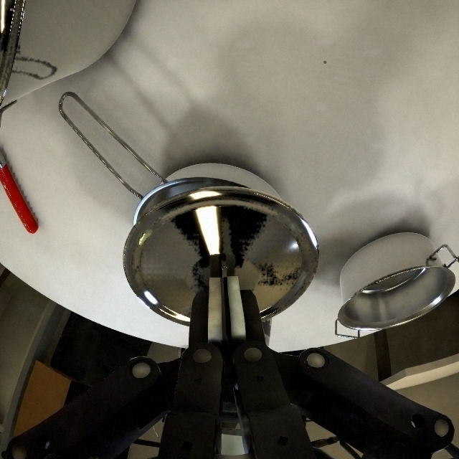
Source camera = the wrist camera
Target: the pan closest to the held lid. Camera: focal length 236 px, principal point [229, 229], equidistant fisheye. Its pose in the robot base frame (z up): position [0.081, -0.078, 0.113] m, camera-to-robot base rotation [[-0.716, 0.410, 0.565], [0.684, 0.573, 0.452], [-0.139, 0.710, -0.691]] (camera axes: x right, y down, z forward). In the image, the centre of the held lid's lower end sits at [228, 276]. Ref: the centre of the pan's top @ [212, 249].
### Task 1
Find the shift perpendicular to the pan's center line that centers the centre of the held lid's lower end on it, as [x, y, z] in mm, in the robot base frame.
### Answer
[14.0, -3.8, 0.0]
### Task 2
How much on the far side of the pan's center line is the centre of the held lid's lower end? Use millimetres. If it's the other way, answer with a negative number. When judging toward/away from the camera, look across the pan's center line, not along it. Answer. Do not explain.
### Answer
-8.8
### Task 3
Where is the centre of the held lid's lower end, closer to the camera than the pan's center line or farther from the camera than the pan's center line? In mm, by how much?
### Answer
closer, 8.8 mm
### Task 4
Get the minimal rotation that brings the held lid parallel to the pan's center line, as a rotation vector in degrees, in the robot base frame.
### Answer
[1, 16, 0]
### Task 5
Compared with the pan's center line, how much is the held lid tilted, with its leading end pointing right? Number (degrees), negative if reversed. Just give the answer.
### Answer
-10
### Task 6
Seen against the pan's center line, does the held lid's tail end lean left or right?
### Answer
right
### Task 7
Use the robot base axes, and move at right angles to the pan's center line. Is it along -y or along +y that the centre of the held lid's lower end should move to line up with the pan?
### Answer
-y
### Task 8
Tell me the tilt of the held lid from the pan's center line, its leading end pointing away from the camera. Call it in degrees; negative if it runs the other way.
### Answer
+12
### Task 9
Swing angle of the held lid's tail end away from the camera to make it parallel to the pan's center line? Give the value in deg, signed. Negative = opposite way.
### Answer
+12
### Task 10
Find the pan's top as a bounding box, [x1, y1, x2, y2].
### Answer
[133, 176, 298, 291]
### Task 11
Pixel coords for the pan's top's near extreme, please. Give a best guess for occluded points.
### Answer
[223, 179]
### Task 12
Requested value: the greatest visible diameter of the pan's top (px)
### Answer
168 px
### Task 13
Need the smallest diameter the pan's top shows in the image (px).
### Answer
111 px
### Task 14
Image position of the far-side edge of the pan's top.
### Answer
[206, 289]
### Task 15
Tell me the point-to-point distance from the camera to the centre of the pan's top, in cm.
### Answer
13.9 cm
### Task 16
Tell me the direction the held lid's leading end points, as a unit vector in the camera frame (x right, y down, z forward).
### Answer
[-0.07, -0.58, 0.81]
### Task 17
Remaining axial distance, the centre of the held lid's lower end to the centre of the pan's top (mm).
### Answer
21.8 mm
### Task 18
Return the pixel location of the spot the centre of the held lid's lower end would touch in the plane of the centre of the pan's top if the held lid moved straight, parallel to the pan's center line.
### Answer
[233, 243]
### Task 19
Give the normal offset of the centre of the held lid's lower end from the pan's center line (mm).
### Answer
14.5 mm
